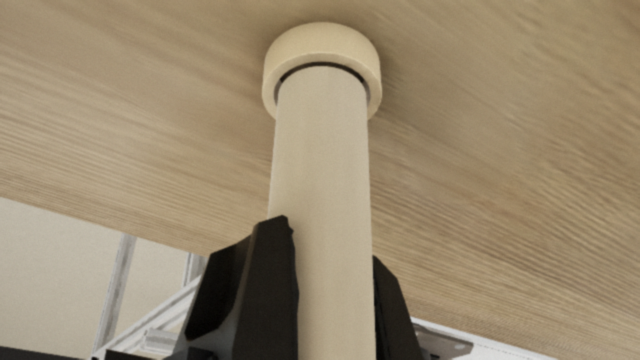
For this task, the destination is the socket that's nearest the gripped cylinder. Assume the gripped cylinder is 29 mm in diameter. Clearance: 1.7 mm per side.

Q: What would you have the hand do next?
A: Move the gripped cylinder 3.7 mm farther from the camera. Then guide it straight in.
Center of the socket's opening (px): (321, 98)
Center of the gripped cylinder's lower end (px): (322, 98)
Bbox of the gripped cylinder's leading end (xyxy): [278, 65, 366, 126]
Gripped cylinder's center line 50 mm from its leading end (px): (318, 231)
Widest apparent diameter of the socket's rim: 96 px
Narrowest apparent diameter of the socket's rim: 66 px
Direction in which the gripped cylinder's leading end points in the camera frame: [0.02, -0.83, 0.56]
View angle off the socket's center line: 47 deg
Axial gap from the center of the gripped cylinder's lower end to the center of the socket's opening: 3.3 mm
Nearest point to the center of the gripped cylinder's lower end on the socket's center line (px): (321, 105)
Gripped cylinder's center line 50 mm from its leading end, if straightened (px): (321, 231)
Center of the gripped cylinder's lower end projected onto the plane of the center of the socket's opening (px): (322, 90)
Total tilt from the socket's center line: 1 deg
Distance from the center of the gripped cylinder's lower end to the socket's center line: 3.7 mm
